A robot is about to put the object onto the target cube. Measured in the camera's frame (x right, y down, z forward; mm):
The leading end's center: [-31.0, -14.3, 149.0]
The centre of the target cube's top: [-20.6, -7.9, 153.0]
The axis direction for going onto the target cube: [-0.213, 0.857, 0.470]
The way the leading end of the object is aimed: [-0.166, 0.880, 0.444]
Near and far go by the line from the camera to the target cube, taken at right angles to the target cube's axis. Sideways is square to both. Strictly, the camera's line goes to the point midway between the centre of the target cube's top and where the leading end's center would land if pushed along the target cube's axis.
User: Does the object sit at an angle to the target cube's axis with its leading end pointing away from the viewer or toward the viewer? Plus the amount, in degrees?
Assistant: 2° toward
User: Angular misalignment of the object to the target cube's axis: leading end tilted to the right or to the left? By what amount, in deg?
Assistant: 3° right
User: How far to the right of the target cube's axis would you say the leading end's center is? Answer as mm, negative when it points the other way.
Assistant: -11.7
